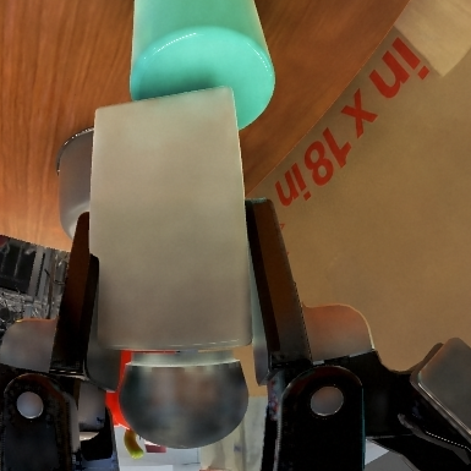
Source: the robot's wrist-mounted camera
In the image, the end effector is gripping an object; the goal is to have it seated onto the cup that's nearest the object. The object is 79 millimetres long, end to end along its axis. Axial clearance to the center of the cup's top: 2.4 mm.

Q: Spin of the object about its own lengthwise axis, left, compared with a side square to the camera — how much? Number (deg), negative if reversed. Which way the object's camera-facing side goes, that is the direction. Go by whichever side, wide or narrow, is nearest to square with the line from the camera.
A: +11

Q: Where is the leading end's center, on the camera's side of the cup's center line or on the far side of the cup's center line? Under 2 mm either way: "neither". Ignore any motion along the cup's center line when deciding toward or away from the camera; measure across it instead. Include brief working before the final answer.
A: Leading end at [175, 137], cup at [203, 94]
Gap along the axis ≈ 2.4 mm
Pushed straight on, it lands at [175, 130]
Its miss has a component of 34.5 px away from the camera
Scale that way ≈ 2.57 px/mm
Offset = 34.5 / 2.57 = 13.4 mm
Answer: far side

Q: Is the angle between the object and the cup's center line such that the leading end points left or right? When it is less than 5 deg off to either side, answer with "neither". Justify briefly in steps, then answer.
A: Leading end at [175, 137]
50 mm back along its center line: [181, 321]
If it were straight, that would be at [177, 319]
The difference has a component of 2.6 px right
At about 4.89 px/mm, that's 2.6 / 4.89 = 0.5 mm
Its rear end leans asin(0.5 / 50) = 1° that way, so its leading end points left
Answer: neither

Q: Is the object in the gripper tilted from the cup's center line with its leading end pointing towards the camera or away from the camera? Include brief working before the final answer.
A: If it were straight, the object would be seen about 49° from end-on
It's seen about 53° from end-on
Its rear end leans 53 - 49 = 4° away from the camera, so its leading end points towards the camera
Answer: towards

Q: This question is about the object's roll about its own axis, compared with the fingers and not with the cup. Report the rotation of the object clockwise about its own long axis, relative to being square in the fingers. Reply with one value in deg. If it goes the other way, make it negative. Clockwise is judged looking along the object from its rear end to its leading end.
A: -6
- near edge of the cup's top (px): [202, 31]
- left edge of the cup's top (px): [131, 98]
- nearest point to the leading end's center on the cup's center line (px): [204, 100]
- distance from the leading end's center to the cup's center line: 15.8 mm
